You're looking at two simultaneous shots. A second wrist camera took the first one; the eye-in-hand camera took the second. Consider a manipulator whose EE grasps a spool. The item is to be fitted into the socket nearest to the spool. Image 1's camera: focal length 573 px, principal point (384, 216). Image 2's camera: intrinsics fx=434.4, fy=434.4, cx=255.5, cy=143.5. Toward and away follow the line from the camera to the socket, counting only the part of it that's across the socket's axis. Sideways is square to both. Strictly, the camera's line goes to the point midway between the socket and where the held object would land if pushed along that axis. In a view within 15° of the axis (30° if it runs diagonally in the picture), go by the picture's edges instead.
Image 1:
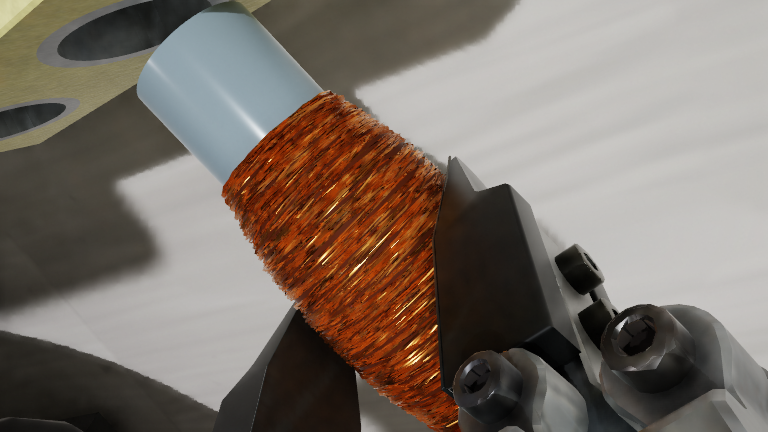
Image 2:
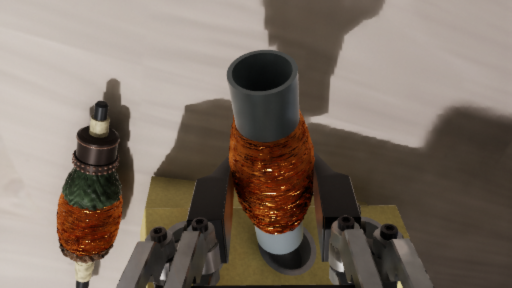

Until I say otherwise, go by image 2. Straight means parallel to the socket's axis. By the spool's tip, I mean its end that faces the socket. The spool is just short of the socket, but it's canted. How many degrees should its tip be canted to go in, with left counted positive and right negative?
+19.5°

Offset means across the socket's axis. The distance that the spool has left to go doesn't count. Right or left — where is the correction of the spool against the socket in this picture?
Right

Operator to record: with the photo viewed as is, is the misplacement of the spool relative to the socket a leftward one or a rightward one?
Leftward
